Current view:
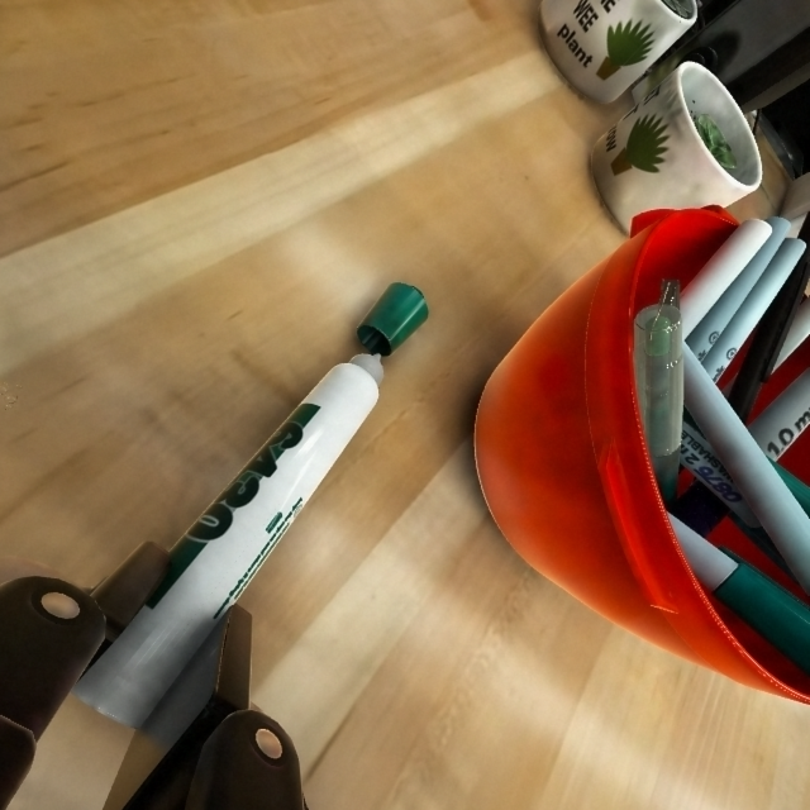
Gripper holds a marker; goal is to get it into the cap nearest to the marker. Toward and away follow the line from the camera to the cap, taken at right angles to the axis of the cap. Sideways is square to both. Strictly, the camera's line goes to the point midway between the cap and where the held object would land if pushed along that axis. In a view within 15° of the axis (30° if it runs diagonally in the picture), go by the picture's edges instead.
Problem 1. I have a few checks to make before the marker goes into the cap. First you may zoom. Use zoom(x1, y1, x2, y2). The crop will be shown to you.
zoom(280, 310, 440, 470)
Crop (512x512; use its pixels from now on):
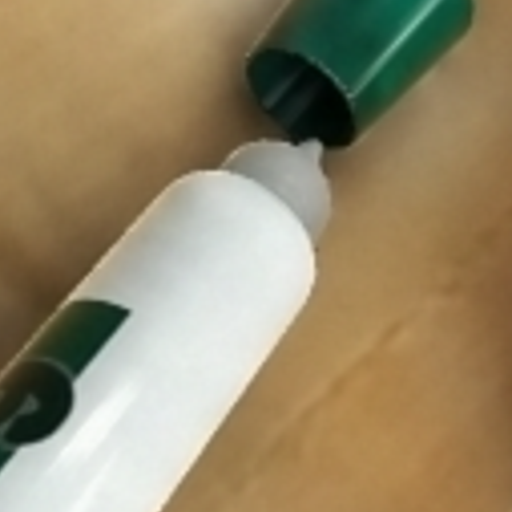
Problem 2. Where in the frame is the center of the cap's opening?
[301, 100]
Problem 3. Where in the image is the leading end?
[316, 143]
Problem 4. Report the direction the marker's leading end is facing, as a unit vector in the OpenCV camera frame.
[0.43, -0.66, 0.62]
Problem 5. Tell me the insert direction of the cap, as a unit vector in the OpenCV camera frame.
[0.52, -0.71, 0.47]
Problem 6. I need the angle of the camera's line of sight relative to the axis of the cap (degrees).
57.6°
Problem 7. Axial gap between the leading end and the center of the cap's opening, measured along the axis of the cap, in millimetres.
6 mm
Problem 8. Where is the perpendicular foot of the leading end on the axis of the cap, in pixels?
[270, 134]
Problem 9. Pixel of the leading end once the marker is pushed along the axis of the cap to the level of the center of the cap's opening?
[346, 108]
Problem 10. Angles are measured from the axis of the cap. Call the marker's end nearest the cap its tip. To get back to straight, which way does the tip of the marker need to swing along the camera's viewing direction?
Toward the camera
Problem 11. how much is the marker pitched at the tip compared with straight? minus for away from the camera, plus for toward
-10.2°
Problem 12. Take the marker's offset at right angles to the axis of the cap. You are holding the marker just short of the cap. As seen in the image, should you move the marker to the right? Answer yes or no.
No
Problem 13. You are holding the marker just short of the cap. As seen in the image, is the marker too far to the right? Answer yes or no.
Yes
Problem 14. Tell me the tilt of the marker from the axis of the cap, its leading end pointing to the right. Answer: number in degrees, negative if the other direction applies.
-1.1
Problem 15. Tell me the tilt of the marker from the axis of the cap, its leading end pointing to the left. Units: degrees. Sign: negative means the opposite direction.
+1.1
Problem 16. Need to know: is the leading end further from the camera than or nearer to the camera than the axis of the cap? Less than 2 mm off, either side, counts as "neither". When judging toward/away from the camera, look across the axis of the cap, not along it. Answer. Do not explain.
nearer
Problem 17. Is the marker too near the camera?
Yes
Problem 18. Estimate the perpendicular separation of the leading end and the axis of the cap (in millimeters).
6 mm
